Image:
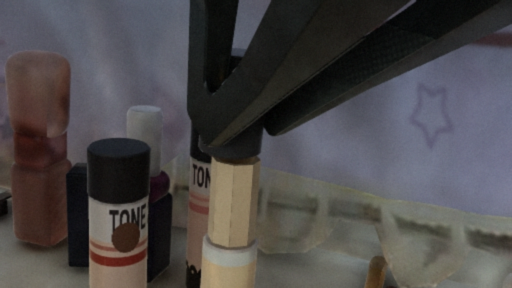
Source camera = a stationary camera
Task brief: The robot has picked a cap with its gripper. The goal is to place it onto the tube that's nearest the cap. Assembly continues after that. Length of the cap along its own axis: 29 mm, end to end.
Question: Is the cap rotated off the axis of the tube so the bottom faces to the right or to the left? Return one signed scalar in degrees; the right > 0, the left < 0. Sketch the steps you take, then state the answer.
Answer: Bottom at [229, 150]
20 mm back along its center line: [235, 83]
If it were straight, that would be at [234, 83]
The difference has a component of 1.2 px to the right
At about 3.51 px/mm, that's 1.2 / 3.51 = 0.3 mm
Its top leans asin(0.3 / 20) = 1° that way, so its bottom points to the left
Answer: -1
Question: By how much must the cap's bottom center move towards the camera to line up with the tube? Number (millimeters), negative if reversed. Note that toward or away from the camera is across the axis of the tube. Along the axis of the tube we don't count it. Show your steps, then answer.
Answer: Bottom at [229, 150], tube at [236, 157]
Gap along the axis ≈ 1.2 mm
Pushed straight on, it lands at [229, 154]
Its miss has a component of 3.2 px further from the camera
Scale that way ≈ 1.06 px/mm
Offset = 3.2 / 1.06 = 3.0 mm
Answer: 3.0
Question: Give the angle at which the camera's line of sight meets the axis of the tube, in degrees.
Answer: 72
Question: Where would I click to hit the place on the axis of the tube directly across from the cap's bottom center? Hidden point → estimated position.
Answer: [236, 153]
